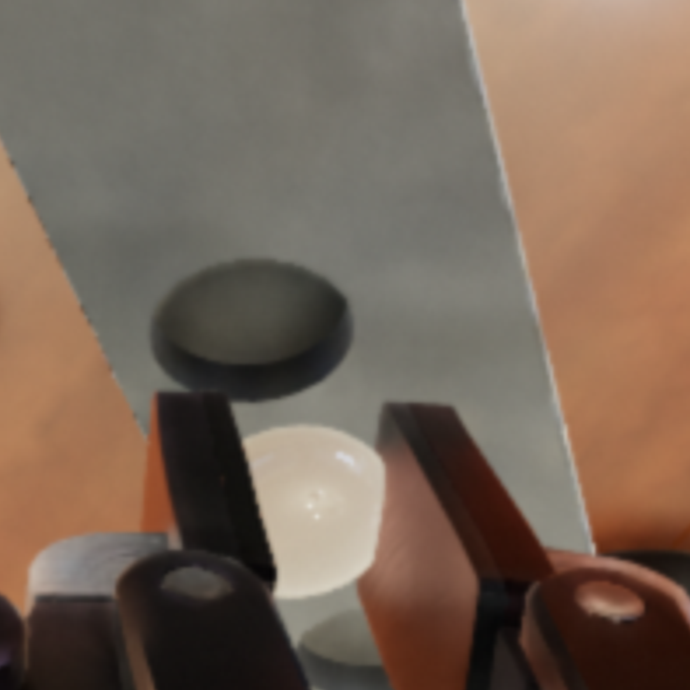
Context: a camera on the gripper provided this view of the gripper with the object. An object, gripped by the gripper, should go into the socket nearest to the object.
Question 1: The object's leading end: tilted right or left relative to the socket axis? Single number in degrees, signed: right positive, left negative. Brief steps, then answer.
Leading end at (289, 483)
10 mm back along its center line: (303, 555)
If it were straight, that would be at (294, 563)
The difference has a component of 8.7 px right
At about 10.62 px/mm, that's 8.7 / 10.62 = 0.8 mm
Its tail end leans asin(0.8 / 10) = 5° that way, so its leading end points left
Answer: -5
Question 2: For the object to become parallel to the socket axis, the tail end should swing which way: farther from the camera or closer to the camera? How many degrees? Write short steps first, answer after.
Leading end at (289, 483)
10 mm back along its center line: (303, 555)
If it were straight, that would be at (294, 563)
The difference has a component of 6.7 px closer to the camera
At about 6.53 px/mm, that's 6.7 / 6.53 = 1.0 mm
Its tail end leans asin(1.0 / 10) = 6° that way, so its leading end points farther from the camera
Answer: 6° farther
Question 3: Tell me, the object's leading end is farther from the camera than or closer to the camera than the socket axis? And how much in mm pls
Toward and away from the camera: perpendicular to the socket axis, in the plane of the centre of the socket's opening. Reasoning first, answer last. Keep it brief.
Leading end at (289, 483), socket at (250, 333)
Gap along the axis ≈ 23.7 mm
Pushed straight in, it lands at (279, 318)
Its miss has a component of 14.0 px closer to the camera
Scale that way ≈ 6.52 px/mm
Offset = 14.0 / 6.52 = 2.1 mm
Answer: 2.1 mm closer
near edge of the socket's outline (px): (245, 257)
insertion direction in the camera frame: [0.06, -0.70, 0.71]
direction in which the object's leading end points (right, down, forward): [-0.01, -0.62, 0.79]
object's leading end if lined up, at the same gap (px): (257, 498)
